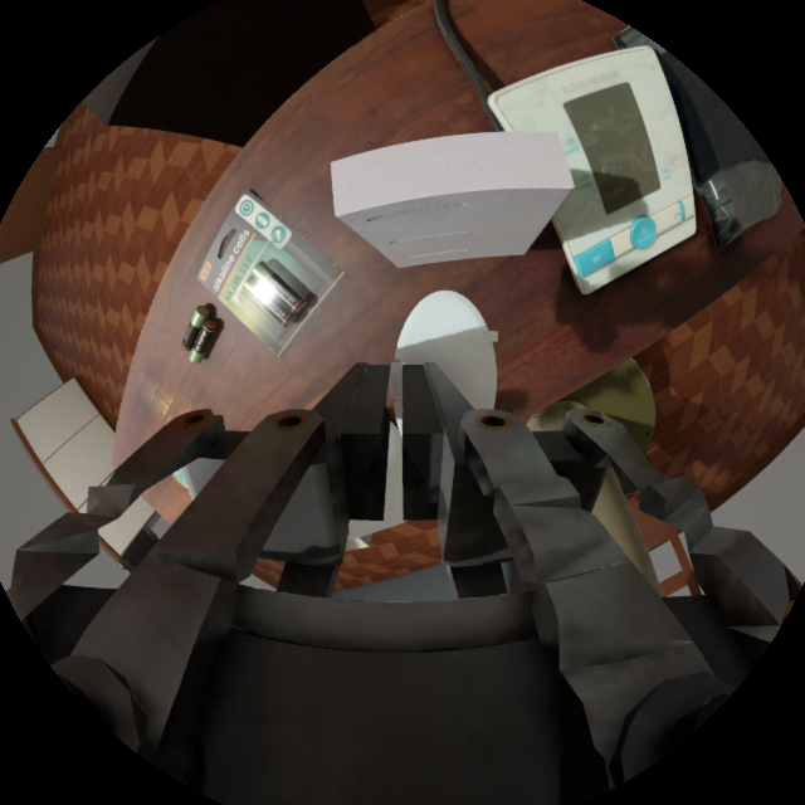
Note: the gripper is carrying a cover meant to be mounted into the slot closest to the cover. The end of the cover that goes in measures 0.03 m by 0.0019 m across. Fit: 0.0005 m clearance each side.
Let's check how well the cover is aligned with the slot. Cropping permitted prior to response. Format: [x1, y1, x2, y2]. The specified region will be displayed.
[340, 200, 550, 410]
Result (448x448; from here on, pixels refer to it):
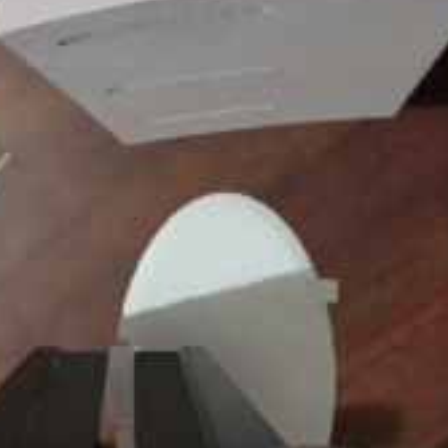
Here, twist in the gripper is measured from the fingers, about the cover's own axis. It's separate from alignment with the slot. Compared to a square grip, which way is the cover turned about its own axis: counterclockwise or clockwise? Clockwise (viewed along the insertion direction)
Counterclockwise
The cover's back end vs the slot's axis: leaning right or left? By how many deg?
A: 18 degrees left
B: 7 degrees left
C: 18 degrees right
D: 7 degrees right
B
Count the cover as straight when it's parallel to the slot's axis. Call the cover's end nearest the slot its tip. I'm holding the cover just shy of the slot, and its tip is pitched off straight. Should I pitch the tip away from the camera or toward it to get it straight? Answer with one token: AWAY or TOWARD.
TOWARD
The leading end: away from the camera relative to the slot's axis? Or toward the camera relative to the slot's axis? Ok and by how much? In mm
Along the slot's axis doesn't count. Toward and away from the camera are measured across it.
1.7 mm toward
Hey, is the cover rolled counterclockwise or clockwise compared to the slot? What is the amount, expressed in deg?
6 degrees clockwise
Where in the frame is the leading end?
(227, 193)
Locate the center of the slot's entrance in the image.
(187, 77)
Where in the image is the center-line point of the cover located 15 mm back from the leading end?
(226, 276)
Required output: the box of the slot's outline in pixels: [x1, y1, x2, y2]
[104, 66, 272, 92]
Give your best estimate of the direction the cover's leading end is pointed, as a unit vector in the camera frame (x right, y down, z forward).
[0.02, -0.99, -0.10]
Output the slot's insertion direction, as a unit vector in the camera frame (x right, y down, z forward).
[-0.12, -0.97, -0.21]
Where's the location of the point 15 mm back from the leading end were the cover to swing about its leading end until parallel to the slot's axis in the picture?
(237, 277)
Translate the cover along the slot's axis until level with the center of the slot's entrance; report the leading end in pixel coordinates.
(210, 72)
